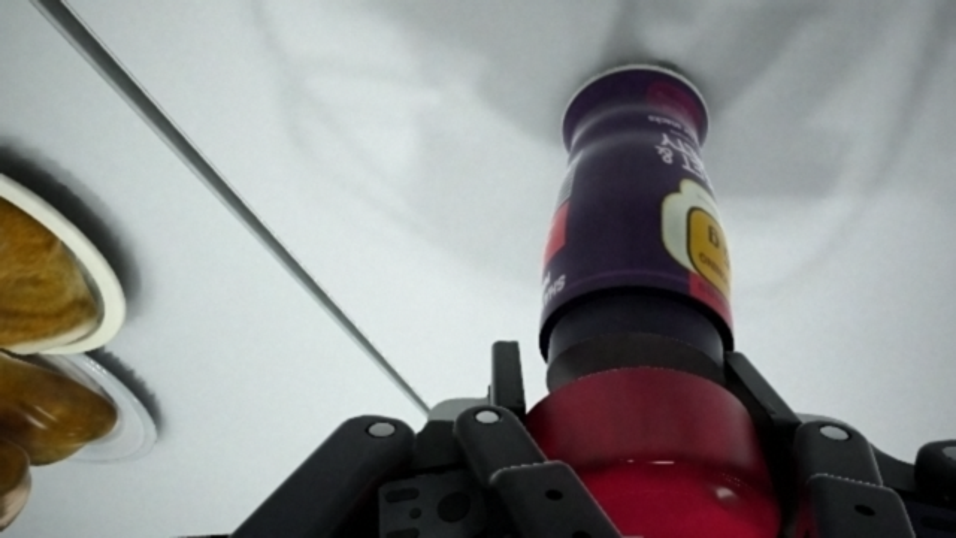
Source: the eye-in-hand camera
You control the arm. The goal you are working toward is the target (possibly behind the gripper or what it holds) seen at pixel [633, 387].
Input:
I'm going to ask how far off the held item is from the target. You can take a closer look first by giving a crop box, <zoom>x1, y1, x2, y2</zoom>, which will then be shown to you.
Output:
<zoom>460, 168, 830, 538</zoom>
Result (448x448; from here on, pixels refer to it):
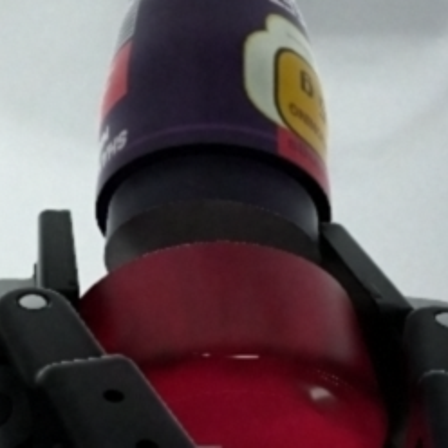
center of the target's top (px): (209, 266)
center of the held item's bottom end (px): (206, 340)
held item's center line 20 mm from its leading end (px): (224, 444)
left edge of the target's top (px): (103, 262)
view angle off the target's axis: 56°
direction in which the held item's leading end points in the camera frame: [0.04, -0.61, 0.79]
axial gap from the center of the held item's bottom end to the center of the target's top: 19.7 mm
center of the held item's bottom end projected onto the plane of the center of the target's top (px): (206, 248)

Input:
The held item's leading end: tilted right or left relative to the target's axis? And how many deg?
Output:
left, 8°

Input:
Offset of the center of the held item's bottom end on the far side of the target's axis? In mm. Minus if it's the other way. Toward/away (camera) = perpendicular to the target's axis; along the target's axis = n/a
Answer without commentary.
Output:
-5.9

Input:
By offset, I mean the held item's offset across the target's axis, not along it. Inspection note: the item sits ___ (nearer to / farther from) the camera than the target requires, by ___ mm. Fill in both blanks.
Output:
Nearer to, 5.9 mm

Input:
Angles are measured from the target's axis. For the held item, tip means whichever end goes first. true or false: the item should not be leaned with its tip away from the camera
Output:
true

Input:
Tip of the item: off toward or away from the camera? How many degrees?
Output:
Away, 8°
